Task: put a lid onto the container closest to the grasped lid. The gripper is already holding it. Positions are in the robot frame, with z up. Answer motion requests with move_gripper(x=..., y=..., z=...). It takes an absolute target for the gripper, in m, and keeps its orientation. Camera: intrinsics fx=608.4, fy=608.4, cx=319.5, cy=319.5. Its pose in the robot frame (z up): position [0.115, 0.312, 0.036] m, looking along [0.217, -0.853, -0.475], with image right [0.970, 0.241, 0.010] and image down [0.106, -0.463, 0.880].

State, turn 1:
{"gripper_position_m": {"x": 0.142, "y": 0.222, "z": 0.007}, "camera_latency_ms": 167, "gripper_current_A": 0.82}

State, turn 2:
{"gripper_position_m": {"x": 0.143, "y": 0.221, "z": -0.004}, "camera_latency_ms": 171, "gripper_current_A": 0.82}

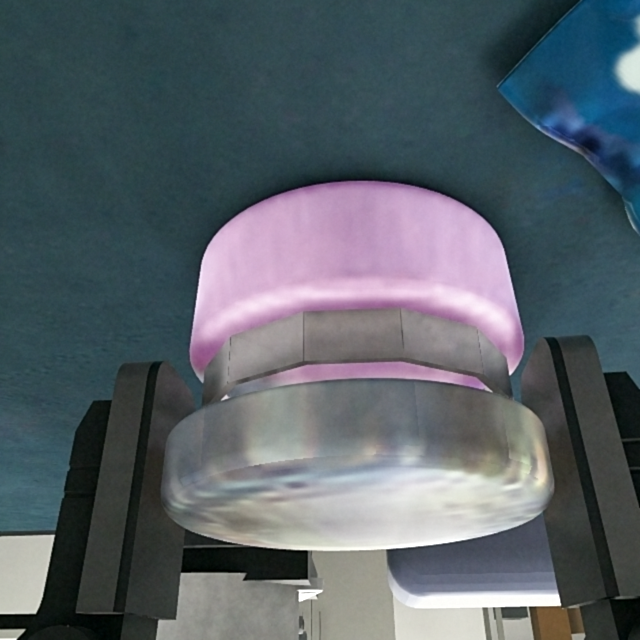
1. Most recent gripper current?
0.82 A
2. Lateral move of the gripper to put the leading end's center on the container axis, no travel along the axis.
move_gripper(x=0.145, y=0.215, z=-0.004)
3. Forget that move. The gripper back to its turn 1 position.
move_gripper(x=0.142, y=0.222, z=0.007)
